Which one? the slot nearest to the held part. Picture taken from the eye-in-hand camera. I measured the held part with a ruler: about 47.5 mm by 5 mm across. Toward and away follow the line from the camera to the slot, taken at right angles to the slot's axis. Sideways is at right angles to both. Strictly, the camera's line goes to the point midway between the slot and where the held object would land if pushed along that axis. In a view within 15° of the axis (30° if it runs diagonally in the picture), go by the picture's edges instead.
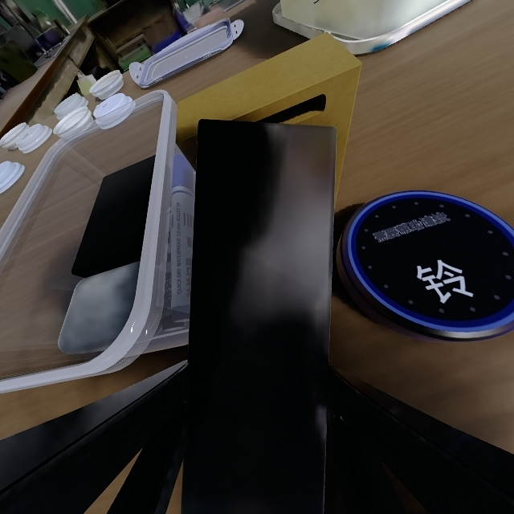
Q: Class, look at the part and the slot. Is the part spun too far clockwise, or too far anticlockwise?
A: clockwise

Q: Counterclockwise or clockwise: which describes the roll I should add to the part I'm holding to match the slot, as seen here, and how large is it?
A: Counterclockwise, 15°.

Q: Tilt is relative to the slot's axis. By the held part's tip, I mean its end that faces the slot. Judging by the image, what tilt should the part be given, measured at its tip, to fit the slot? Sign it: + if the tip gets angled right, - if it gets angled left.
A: -21°

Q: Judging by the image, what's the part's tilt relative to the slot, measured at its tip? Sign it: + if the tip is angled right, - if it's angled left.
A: 21°

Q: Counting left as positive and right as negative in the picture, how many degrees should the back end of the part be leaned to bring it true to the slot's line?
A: -21°

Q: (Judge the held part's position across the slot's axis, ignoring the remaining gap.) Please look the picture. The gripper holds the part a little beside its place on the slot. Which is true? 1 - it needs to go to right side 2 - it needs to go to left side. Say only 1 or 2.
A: 2

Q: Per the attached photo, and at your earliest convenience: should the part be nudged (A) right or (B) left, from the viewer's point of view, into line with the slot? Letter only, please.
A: B

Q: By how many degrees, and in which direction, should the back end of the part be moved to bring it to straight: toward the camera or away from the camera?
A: 21°, toward the camera

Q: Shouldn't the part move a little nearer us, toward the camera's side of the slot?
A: No
